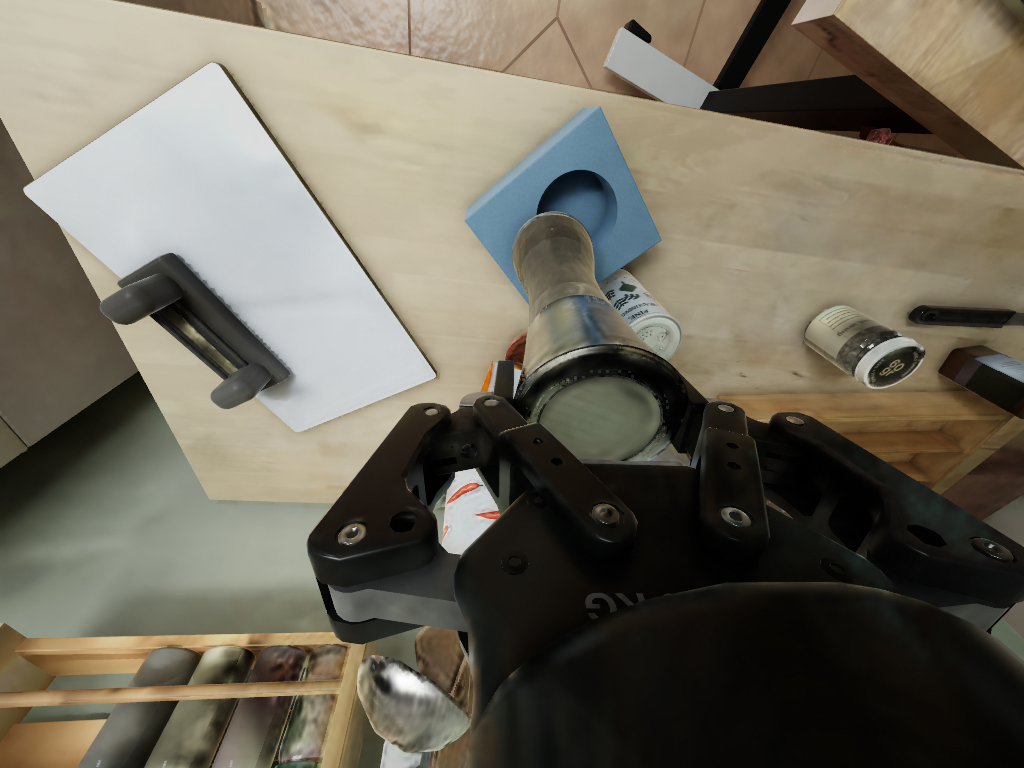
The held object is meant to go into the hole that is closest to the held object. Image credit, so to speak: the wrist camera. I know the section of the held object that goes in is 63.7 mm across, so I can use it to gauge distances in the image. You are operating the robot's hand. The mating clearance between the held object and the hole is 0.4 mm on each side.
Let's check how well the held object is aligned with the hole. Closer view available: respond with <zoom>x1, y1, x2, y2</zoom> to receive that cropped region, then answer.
<zoom>380, 50, 780, 450</zoom>
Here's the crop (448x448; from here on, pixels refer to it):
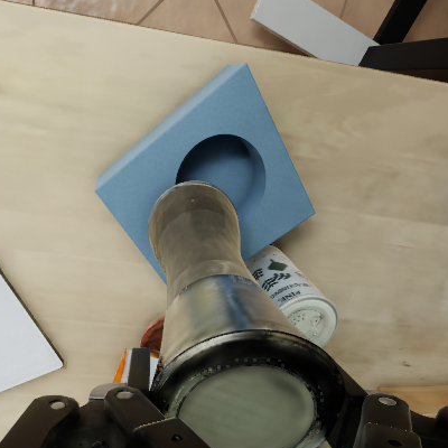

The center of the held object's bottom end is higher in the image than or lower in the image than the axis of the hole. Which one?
lower

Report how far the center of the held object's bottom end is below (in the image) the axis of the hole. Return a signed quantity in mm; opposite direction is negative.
24

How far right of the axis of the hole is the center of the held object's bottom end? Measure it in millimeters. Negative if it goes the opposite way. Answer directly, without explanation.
-20

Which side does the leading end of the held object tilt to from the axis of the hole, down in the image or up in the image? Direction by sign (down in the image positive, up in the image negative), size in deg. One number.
-1

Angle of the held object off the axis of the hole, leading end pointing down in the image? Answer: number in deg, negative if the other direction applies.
-1

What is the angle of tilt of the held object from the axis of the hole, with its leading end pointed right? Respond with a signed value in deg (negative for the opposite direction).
4

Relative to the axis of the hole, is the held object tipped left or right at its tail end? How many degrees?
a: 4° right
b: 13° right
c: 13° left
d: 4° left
d
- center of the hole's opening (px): (220, 187)
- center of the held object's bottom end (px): (192, 229)
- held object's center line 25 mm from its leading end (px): (195, 242)
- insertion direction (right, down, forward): [-0.06, -0.58, 0.81]
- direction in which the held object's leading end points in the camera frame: [0.01, -0.60, 0.80]

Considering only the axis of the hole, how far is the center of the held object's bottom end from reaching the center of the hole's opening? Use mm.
Hard to tell at this size: about 11 to 44 mm. A closer look would settle it.
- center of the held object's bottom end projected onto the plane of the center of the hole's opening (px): (189, 223)
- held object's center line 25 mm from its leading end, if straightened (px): (198, 241)
